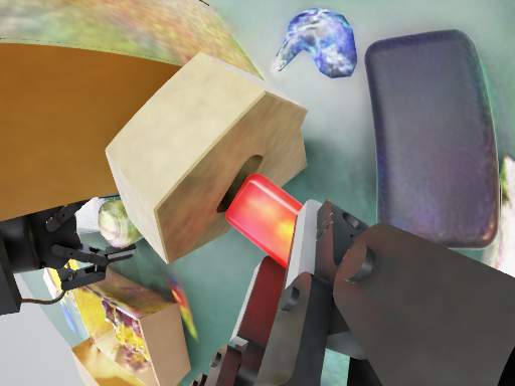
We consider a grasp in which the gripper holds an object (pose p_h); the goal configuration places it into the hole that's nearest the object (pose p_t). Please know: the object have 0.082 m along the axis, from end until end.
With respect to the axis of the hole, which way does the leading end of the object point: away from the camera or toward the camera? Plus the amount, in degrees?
Toward, 1°
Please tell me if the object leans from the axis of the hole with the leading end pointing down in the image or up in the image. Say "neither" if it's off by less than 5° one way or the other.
neither
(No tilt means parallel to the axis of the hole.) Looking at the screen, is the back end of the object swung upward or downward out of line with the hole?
upward
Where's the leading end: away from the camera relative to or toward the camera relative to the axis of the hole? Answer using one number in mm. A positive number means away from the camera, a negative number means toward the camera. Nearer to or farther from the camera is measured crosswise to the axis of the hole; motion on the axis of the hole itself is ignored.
0
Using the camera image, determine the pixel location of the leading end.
(238, 194)
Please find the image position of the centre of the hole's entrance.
(239, 185)
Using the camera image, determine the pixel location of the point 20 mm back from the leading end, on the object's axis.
(279, 226)
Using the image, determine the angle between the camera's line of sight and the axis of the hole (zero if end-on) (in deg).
71°
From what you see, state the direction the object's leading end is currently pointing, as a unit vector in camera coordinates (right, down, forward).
[-0.77, -0.60, 0.23]
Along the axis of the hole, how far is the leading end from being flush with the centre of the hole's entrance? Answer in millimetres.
2 mm
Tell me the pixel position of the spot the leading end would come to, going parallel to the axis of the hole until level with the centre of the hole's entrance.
(234, 190)
